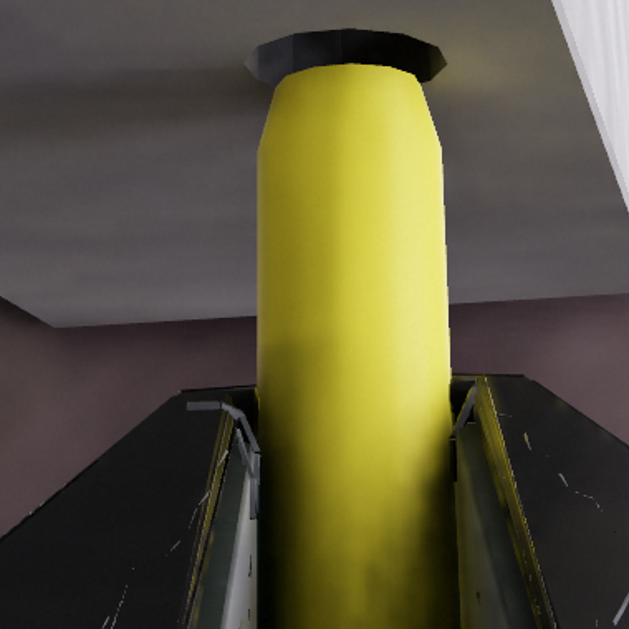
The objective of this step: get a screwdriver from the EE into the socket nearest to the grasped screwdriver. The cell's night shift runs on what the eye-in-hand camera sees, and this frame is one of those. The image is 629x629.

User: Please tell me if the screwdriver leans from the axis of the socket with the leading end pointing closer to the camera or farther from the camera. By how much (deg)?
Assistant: Closer, 1°
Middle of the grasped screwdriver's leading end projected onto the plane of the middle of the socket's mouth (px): x=348, y=75
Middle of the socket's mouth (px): x=346, y=63
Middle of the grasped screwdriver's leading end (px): x=348, y=86
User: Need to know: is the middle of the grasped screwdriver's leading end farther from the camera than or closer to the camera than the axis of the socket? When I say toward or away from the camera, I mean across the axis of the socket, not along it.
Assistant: Farther
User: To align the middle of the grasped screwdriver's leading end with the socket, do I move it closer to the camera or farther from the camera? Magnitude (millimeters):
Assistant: Closer, 1.7 mm
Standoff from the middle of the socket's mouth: 0.5 mm
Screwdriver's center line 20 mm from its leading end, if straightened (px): x=351, y=546
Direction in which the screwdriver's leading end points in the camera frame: [-0.03, -0.90, 0.43]
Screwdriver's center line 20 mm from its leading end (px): x=357, y=547
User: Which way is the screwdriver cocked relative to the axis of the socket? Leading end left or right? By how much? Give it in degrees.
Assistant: Left, 1°
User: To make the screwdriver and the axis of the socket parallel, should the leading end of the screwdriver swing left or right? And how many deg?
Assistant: Right, 1°
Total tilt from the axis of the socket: 1°
